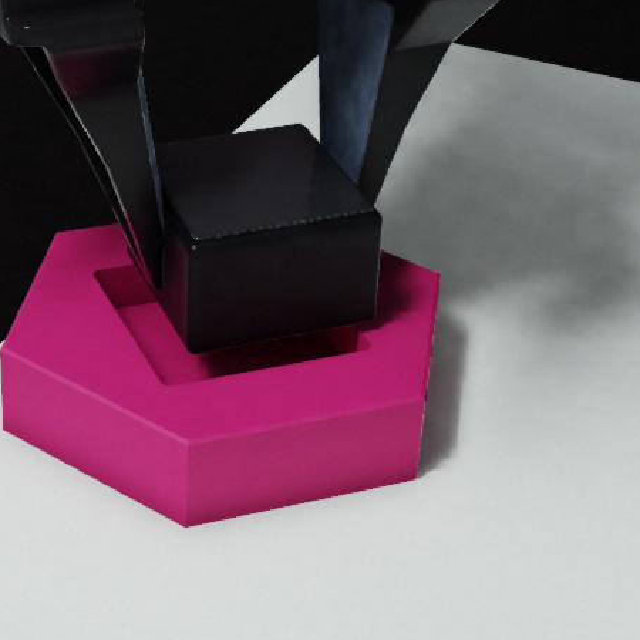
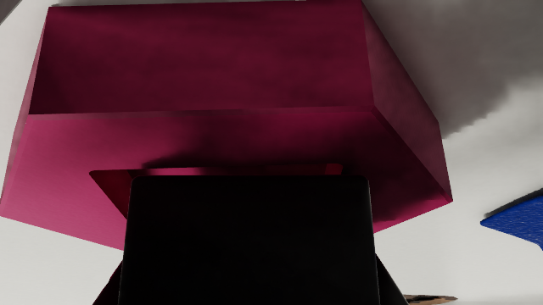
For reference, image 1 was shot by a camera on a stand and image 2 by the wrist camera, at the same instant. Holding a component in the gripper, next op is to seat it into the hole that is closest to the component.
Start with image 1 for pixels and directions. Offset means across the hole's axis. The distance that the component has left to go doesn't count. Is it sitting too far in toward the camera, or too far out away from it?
Too far out away from it

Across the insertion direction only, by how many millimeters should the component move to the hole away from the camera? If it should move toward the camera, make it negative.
-7 mm

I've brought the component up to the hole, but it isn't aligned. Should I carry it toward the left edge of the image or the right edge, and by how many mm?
The left edge, 4 mm
